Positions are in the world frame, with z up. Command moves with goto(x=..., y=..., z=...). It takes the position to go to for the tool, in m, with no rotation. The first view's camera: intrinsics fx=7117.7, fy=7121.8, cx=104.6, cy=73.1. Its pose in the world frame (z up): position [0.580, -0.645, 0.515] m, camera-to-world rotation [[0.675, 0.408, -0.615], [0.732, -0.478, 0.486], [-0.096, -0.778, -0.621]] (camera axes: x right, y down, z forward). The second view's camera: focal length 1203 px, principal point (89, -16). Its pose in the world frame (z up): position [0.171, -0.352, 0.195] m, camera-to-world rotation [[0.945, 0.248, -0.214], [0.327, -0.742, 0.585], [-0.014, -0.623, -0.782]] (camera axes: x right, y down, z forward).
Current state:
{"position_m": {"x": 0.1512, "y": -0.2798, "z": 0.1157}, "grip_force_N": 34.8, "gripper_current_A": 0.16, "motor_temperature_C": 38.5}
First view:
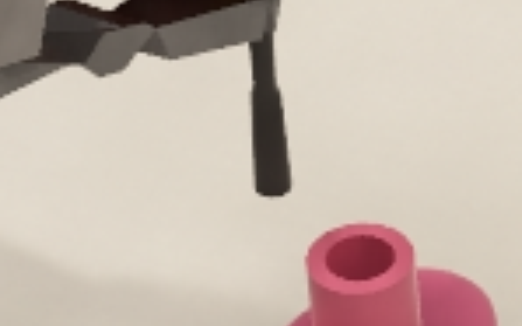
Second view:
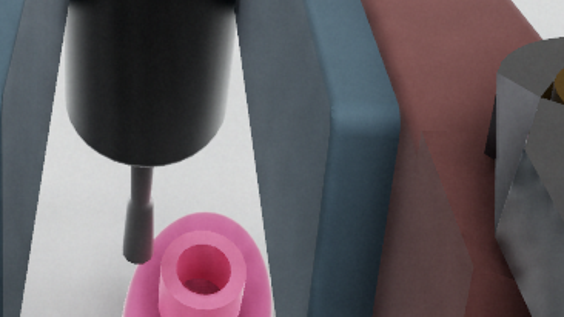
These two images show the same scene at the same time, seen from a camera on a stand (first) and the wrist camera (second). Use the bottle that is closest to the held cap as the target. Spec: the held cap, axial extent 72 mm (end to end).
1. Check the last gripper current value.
0.16 A
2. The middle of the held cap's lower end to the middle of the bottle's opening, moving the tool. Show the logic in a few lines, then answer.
Now at {"x": 0.1512, "y": -0.2798, "z": 0.1157}
Move by {"x": 0.0079, "y": 0.0038, "z": -0.0077}
x: 0.1512 + 0.0079 = 0.1591
y: -0.2798 + 0.0038 = -0.2760
z: 0.1157 - 0.0077 = 0.1080
=> goto(x=0.1591, y=-0.2760, z=0.1080)
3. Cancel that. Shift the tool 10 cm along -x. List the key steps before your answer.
Now at {"x": 0.1512, "y": -0.2798, "z": 0.1157}
Move by {"x": -0.1000, "y": 0.0000, "z": 0.0000}
x: 0.1512 - 0.1000 = 0.0512
y: -0.2798 + 0.0000 = -0.2798
z: 0.1157 + 0.0000 = 0.1157
=> goto(x=0.0512, y=-0.2798, z=0.1157)
